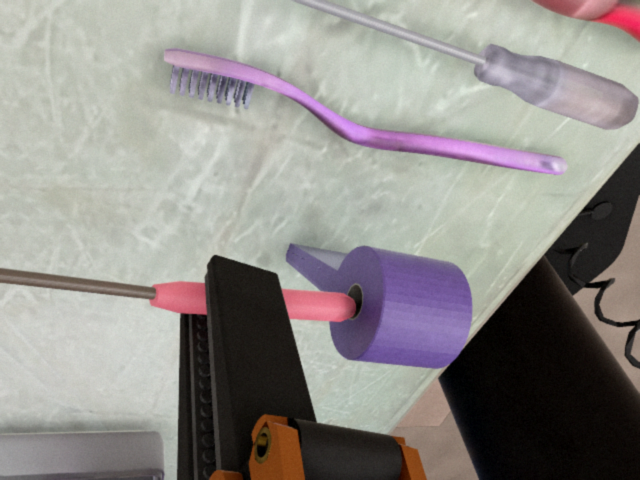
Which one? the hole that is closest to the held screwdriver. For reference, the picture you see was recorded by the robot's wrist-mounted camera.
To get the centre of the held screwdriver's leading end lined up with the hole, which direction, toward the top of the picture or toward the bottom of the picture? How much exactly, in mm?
2 mm up
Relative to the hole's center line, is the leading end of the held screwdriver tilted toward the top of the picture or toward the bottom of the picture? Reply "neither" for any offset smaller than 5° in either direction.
neither
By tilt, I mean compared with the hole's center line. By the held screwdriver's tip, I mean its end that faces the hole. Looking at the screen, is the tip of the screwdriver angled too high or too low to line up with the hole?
Too high
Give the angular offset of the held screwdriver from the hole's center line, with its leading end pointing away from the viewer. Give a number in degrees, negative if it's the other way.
16
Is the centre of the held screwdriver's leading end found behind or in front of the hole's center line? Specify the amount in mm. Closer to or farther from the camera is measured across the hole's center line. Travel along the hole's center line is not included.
3 mm in front
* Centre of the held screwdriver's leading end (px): (349, 307)
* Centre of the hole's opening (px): (353, 301)
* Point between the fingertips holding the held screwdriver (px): (229, 298)
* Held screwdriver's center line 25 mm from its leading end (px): (293, 303)
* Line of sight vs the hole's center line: 62°
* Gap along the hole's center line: 3 mm
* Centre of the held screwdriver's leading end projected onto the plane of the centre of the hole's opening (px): (356, 308)
